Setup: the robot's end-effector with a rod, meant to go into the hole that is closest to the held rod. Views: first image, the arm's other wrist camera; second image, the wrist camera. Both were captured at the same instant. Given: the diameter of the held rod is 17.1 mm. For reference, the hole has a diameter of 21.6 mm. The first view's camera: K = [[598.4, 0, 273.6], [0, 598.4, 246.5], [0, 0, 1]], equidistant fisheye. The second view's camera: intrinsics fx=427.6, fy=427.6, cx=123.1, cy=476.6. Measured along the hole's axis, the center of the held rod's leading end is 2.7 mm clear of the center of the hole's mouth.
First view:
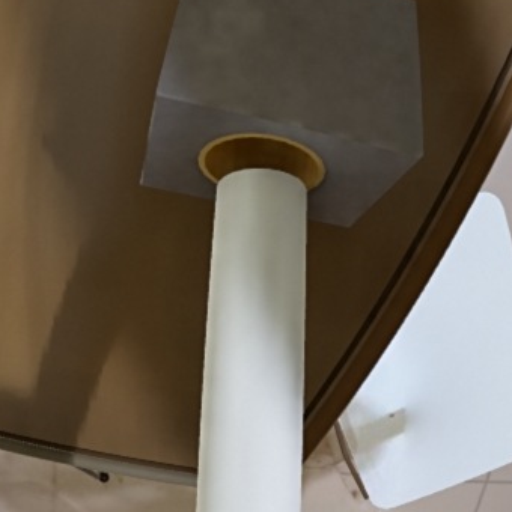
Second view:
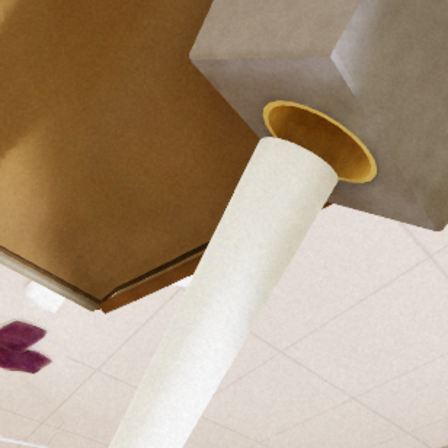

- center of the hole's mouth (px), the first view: [261, 168]
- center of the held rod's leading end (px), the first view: [261, 190]
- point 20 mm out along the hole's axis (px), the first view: [249, 267]
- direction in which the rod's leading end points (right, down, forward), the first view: [0.03, -0.93, 0.38]
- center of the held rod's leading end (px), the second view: [298, 162]
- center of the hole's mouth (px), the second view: [318, 144]
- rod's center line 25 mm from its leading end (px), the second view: [230, 288]
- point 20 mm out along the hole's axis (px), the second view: [253, 252]
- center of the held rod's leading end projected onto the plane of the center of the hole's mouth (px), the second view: [307, 147]
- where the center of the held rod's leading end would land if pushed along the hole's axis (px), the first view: [263, 178]
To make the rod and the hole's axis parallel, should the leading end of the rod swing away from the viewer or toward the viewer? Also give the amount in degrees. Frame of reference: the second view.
1° away
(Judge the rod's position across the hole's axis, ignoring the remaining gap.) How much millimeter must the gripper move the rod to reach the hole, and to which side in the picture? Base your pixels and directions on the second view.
1.6 mm to the right
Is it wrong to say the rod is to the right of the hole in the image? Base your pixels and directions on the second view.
Yes
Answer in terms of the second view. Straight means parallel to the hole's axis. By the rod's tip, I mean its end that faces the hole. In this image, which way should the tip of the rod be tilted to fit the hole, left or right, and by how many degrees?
Right, 3 degrees
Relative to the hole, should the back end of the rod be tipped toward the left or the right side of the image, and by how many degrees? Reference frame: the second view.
Toward the left side, 3 degrees
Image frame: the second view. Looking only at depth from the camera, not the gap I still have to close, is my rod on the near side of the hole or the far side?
It's on the far side.
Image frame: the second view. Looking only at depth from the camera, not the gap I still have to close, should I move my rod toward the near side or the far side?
Toward the near side.
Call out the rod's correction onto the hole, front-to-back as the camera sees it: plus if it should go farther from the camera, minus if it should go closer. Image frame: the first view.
-4.0 mm
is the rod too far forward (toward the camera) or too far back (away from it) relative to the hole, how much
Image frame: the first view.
too far back, 4.0 mm
